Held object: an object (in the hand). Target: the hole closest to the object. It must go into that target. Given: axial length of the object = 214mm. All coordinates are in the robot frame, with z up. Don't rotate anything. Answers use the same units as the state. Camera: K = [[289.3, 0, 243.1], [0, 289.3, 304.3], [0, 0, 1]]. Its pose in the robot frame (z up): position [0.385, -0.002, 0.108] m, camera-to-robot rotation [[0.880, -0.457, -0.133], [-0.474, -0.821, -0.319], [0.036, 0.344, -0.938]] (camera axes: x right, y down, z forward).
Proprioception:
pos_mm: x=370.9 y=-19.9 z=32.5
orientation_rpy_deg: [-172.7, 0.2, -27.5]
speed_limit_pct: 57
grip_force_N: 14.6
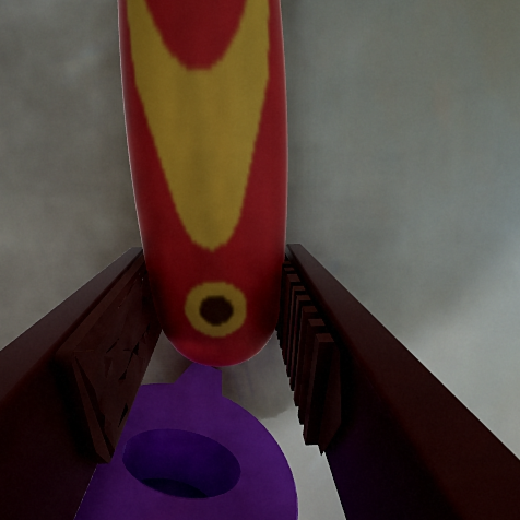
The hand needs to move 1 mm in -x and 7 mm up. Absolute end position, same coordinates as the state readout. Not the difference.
x=369.9 y=-19.9 z=39.5
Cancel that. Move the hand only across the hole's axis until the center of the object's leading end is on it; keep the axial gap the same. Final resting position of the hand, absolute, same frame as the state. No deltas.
x=369.2 y=-18.1 z=40.8
